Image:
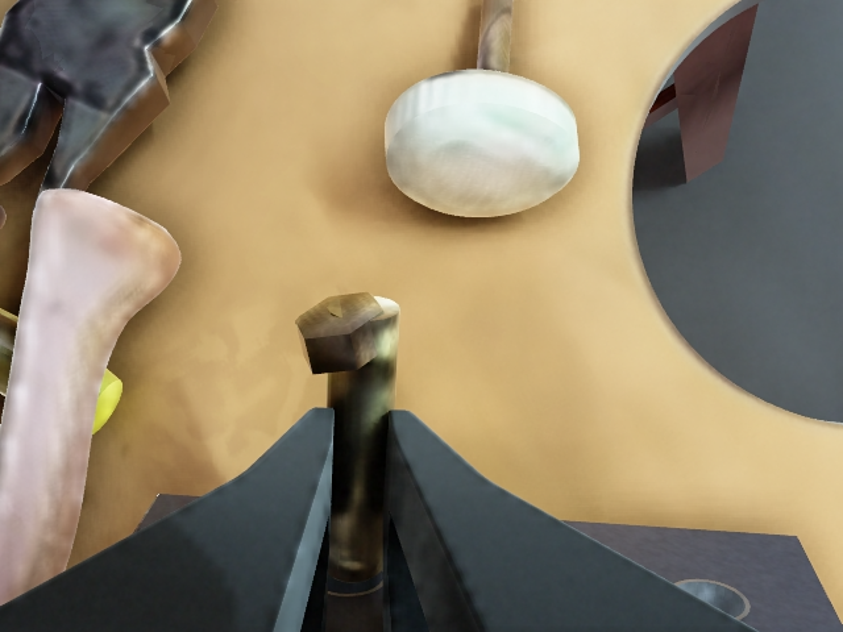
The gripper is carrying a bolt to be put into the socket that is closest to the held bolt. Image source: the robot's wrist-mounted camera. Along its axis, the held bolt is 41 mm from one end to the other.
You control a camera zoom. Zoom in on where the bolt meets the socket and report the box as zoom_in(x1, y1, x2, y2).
zoom_in(150, 292, 490, 632)
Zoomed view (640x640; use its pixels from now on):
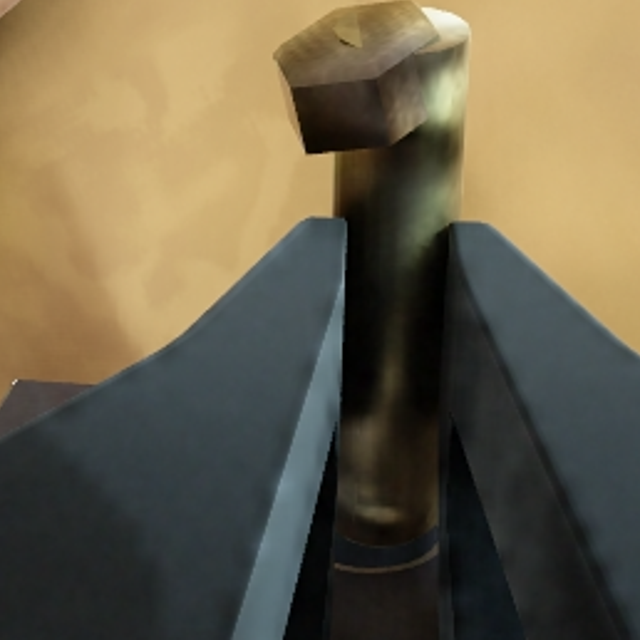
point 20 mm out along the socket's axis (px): (373, 291)
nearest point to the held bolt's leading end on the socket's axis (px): (371, 521)
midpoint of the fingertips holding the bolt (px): (394, 299)
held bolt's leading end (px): (381, 522)
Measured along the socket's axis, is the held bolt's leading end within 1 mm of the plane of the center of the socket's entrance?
yes
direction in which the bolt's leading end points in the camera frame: [-0.05, 0.91, 0.42]
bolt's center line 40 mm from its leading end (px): (392, 29)
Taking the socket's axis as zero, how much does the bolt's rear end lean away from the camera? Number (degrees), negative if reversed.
-5
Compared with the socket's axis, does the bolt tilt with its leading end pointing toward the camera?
no
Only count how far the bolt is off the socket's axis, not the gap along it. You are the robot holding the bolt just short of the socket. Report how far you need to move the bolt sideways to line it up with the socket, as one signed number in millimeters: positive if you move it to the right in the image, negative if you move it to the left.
-0.7 mm
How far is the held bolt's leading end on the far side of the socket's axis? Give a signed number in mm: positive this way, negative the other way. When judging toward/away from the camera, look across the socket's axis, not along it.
0.0
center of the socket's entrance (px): (371, 532)
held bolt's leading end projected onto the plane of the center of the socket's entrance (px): (381, 533)
